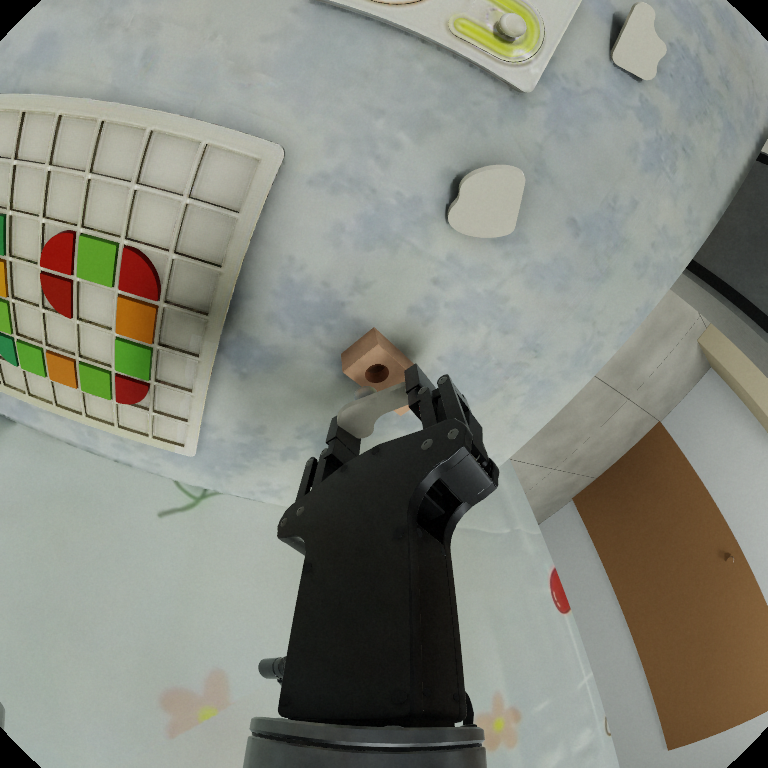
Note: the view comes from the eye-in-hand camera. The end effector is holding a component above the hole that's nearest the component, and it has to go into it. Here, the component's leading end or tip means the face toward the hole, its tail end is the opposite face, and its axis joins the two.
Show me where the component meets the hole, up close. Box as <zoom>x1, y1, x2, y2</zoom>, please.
<zoom>310, 330, 410, 430</zoom>
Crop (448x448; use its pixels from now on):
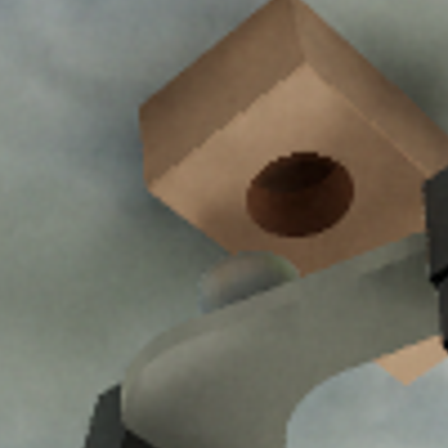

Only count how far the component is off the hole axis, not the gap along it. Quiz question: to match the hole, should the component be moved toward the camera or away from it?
Away from it

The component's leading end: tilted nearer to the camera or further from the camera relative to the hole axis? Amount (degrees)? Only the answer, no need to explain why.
1° nearer

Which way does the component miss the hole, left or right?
left
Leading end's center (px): [246, 275]
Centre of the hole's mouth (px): [300, 196]
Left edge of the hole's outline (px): [246, 206]
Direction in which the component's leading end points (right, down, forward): [-0.16, -0.66, 0.73]
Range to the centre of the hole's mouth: 20.3 cm
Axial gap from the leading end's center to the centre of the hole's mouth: 16.3 mm
